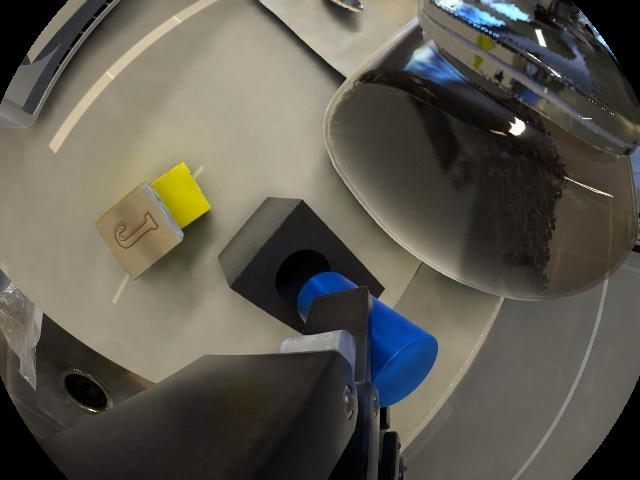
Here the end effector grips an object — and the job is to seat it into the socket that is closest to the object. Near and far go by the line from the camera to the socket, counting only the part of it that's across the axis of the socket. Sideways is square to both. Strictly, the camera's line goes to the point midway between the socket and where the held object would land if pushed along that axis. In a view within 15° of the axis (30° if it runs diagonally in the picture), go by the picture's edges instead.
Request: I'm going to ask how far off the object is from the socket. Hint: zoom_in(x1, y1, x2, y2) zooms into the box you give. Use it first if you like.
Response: zoom_in(220, 170, 480, 430)
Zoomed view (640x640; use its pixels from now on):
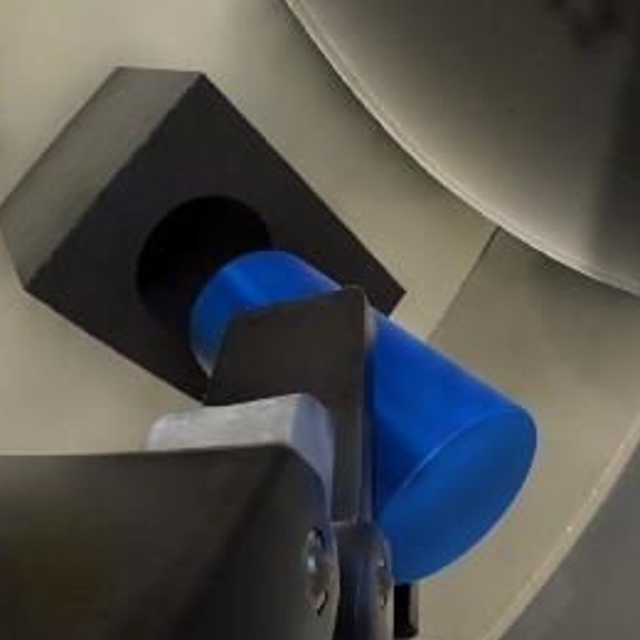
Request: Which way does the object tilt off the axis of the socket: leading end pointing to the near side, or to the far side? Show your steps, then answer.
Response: If it were straight, the object would be seen about 39° from end-on
It's seen about 37° from end-on
Its tail end leans 39 - 37 = 2° to the near side, so its leading end points to the far side
=> far side
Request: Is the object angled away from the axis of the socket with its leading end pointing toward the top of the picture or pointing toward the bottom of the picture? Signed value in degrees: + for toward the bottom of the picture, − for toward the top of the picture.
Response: -4
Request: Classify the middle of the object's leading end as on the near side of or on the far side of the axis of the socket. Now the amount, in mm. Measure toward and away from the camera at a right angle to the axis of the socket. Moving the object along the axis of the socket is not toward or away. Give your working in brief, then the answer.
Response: Leading end at [256, 317], socket at [208, 269]
Gap along the axis ≈ 8.7 mm
Pushed straight in, it lands at [236, 301]
Its miss has a component of 41.6 px to the far side
Scale that way ≈ 3.96 px/mm
Offset = 41.6 / 3.96 = 10.5 mm
=> far side, 10.5 mm
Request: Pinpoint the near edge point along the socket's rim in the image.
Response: [154, 227]
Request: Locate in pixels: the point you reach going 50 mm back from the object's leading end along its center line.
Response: [415, 464]
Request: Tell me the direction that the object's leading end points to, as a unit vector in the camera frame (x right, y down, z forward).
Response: [-0.42, -0.22, 0.88]
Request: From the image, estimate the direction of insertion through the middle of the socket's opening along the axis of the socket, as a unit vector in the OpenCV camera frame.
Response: [-0.49, -0.18, 0.85]
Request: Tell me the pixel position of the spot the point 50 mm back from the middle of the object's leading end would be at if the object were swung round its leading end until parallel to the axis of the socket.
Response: [437, 447]
